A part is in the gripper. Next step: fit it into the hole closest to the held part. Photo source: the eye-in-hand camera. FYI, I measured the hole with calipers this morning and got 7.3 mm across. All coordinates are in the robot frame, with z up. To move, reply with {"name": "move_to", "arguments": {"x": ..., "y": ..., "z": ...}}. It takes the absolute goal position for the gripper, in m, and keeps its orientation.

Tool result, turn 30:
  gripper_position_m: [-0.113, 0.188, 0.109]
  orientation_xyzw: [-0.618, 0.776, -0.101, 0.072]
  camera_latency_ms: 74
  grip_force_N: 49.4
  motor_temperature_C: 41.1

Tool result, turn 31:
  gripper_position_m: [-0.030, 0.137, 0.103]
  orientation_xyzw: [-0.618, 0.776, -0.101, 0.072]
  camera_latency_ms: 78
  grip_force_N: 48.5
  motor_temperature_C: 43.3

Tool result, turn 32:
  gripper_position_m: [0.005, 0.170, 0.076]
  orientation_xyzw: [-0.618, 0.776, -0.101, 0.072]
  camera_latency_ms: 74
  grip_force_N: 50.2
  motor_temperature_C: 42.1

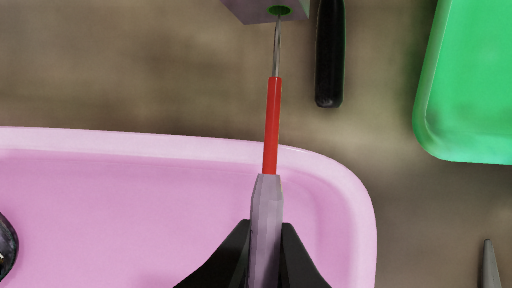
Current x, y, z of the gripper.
[0.005, 0.170, 0.076]
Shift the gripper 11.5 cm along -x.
{"name": "move_to", "arguments": {"x": -0.110, "y": 0.170, "z": 0.076}}
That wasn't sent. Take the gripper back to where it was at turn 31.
{"name": "move_to", "arguments": {"x": -0.030, "y": 0.137, "z": 0.103}}
